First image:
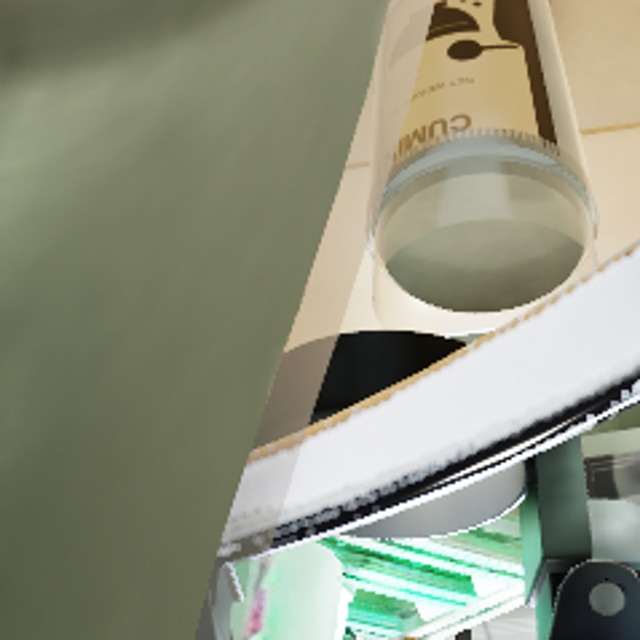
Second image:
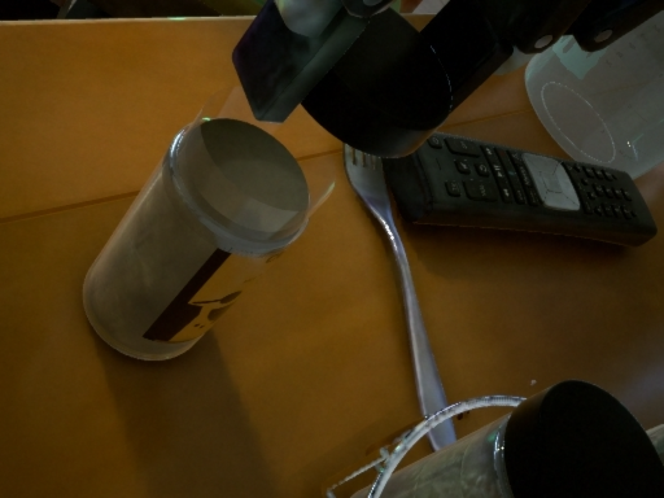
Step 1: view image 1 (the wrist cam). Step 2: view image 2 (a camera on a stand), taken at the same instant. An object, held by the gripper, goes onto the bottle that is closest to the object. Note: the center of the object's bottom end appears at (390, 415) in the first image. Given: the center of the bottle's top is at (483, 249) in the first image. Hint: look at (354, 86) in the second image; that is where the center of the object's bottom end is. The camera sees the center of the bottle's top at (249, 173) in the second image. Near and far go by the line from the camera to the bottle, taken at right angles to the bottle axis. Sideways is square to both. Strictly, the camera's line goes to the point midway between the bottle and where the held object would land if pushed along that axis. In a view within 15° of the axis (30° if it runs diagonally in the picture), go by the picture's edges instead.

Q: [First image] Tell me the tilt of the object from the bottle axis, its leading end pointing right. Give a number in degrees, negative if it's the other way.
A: 0

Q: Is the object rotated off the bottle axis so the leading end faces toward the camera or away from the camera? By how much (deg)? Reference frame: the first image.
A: Away, 1°

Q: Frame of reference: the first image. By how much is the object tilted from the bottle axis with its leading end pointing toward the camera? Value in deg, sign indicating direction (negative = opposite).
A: -1

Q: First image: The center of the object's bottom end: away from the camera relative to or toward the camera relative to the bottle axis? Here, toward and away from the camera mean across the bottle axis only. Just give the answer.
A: Away

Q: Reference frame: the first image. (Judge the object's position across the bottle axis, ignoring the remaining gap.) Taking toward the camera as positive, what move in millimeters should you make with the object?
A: 4.0 mm

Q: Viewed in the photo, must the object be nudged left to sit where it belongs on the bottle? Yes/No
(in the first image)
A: No

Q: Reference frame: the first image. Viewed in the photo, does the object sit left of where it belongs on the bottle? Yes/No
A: Yes
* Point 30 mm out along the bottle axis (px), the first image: (495, 388)
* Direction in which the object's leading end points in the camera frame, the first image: [-0.02, -0.64, 0.77]
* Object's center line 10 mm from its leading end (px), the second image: (377, 60)
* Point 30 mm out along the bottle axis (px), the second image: (307, 101)
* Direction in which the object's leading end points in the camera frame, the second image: [-0.54, 0.50, 0.68]
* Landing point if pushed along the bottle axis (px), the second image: (292, 159)
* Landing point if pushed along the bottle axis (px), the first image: (392, 267)
